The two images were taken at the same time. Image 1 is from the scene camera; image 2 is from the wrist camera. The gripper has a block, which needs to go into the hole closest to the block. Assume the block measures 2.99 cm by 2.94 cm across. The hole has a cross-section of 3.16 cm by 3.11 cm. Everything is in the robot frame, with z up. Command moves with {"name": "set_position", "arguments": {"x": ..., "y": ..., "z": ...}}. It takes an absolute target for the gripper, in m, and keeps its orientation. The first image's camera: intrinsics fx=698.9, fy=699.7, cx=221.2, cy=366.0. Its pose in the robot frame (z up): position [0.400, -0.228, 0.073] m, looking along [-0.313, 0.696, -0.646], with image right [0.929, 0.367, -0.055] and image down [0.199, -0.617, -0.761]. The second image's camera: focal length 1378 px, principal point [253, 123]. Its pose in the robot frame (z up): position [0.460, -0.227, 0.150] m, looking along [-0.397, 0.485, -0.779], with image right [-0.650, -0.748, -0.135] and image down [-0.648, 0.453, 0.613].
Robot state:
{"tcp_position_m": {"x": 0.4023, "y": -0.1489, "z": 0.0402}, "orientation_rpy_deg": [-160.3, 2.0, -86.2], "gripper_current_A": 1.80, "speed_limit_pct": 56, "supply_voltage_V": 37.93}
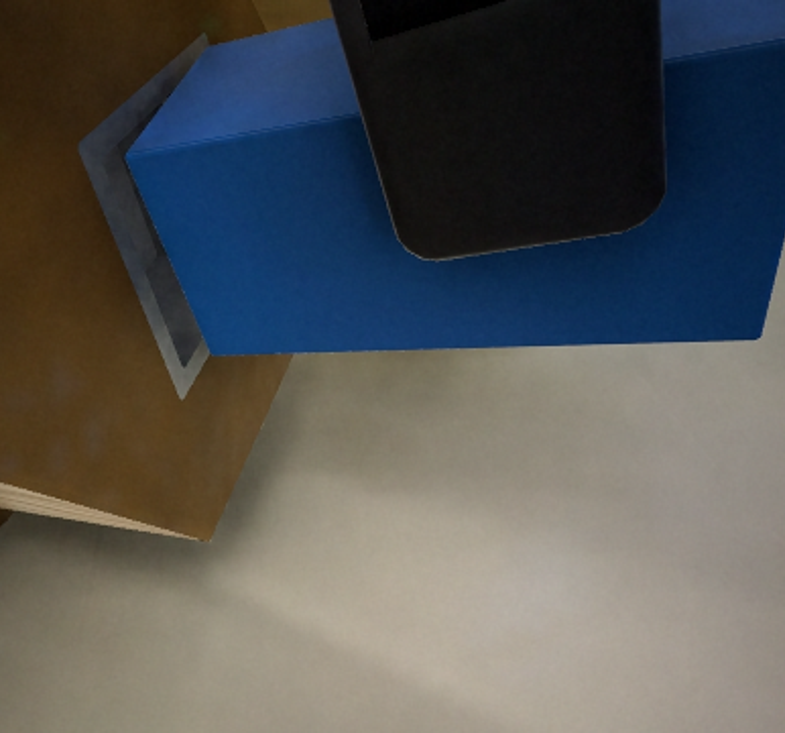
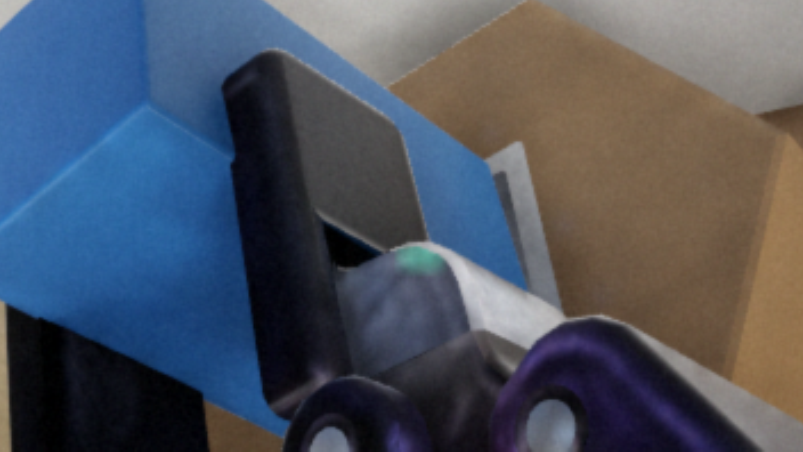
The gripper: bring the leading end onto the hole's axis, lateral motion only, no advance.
{"name": "set_position", "arguments": {"x": 0.4029, "y": -0.1460, "z": 0.0372}}

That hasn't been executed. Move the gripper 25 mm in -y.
{"name": "set_position", "arguments": {"x": 0.4023, "y": -0.1739, "z": 0.0402}}
